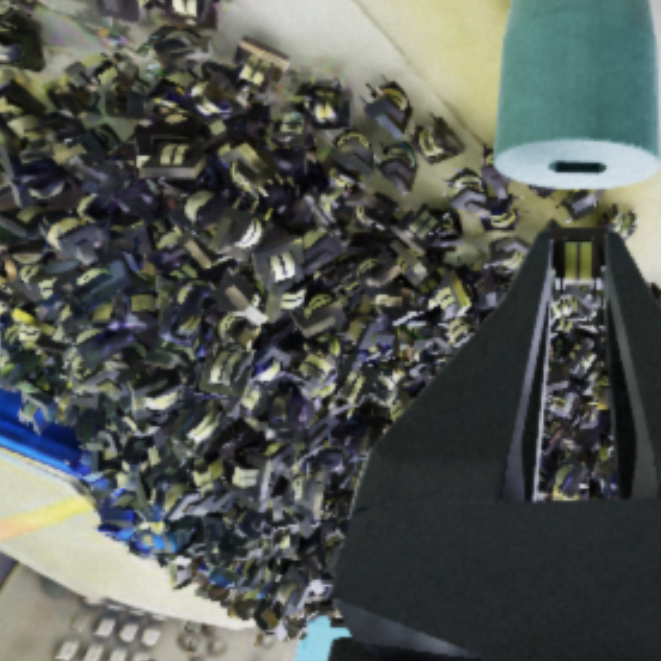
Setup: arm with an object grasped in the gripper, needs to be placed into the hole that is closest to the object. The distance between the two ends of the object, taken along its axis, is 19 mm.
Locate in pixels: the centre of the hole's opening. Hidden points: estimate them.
(577, 167)
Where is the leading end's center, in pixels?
(578, 229)
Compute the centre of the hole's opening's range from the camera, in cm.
17.0 cm
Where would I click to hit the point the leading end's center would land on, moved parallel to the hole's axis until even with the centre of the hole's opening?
(580, 169)
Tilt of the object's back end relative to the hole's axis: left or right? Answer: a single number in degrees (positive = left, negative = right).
0
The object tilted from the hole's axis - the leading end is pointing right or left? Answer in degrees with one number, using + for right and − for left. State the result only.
0
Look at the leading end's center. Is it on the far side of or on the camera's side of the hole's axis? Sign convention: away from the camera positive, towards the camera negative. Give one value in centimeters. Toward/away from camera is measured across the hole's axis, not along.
0.19
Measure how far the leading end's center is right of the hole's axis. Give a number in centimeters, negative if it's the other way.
0.07
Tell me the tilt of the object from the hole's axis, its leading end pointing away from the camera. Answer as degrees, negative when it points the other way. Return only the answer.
8
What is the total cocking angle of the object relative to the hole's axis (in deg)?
8
